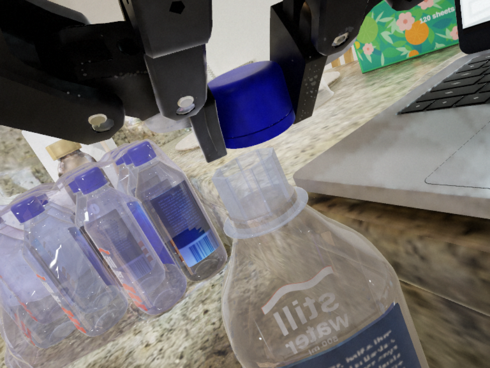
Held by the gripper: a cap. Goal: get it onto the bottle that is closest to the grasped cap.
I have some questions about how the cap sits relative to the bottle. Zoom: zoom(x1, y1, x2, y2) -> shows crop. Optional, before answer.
zoom(170, 40, 340, 210)
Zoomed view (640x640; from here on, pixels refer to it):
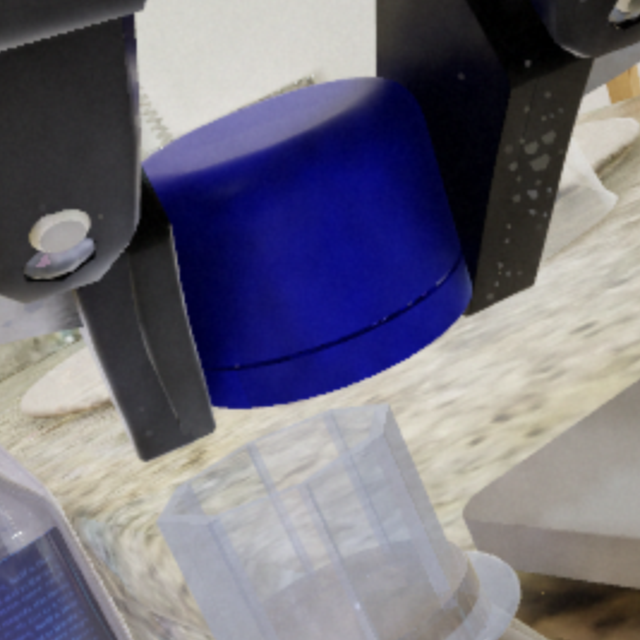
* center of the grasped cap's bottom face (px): [326, 334]

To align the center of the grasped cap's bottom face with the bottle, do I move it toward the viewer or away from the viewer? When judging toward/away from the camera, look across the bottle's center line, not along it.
toward
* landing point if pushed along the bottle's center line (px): [353, 397]
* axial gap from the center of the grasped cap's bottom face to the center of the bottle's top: 6.8 mm

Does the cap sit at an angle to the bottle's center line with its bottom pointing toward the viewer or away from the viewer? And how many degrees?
10° away
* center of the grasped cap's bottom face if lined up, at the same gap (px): [242, 394]
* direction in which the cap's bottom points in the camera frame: [0.33, 0.82, 0.47]
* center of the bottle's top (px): [273, 461]
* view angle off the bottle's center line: 76°
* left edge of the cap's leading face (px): [186, 389]

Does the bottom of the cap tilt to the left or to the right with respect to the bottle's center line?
left

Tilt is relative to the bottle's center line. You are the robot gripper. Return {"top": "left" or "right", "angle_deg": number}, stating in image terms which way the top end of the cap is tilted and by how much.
{"top": "right", "angle_deg": 4}
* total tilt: 11°
